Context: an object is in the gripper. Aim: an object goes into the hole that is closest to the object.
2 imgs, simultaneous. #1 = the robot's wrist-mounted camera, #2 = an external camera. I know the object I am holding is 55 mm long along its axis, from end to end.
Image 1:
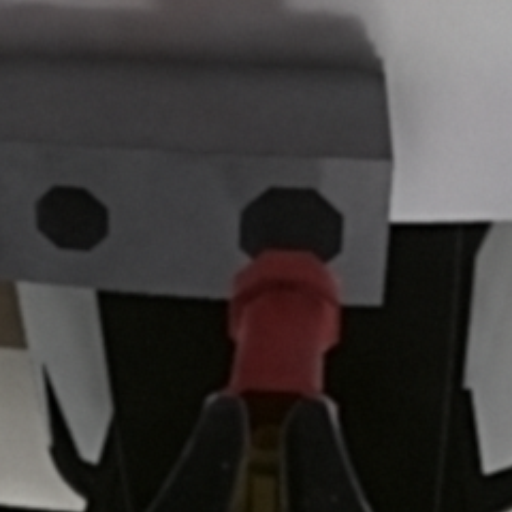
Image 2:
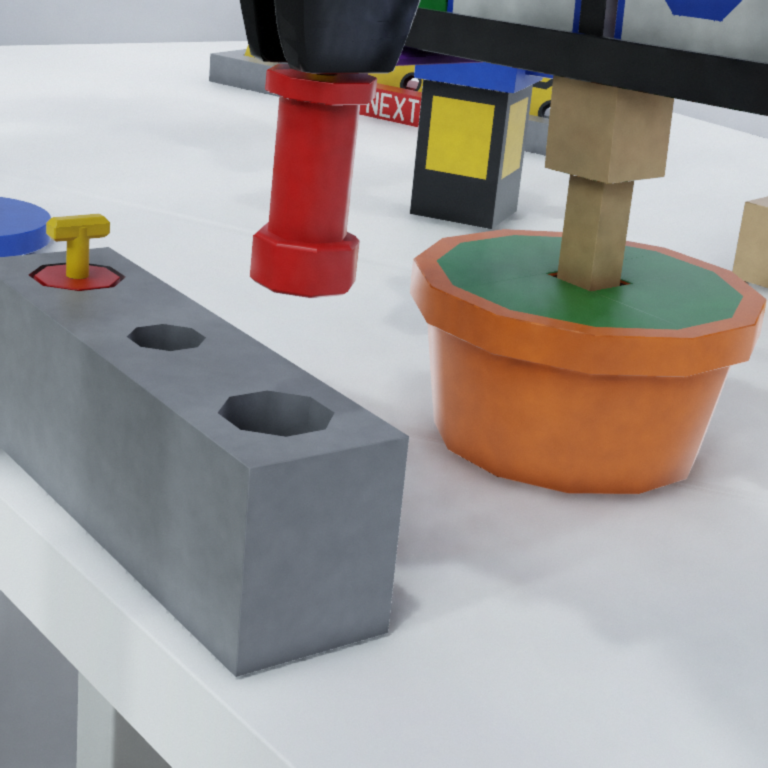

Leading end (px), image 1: [287, 292]
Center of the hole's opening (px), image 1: [290, 232]
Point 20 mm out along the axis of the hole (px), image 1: [286, 288]
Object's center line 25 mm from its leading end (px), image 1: [277, 377]
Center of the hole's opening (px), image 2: [276, 412]
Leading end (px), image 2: [302, 283]
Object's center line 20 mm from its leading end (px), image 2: [312, 180]
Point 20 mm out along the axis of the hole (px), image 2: [283, 316]
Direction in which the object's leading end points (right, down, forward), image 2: [-0.11, 0.93, 0.34]
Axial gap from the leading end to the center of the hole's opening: 26.3 mm
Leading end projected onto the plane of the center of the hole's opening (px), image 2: [292, 410]
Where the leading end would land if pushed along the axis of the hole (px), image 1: [293, 217]
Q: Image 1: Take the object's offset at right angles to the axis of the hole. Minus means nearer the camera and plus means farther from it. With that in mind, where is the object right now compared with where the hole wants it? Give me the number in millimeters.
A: -3.5 mm
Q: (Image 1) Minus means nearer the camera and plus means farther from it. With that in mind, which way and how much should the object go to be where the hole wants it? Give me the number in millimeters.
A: +3.5 mm
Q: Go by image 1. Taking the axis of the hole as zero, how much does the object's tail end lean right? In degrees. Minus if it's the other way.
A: -0.5
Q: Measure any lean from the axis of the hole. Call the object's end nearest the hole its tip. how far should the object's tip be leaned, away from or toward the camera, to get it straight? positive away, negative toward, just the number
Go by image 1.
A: -1.5°
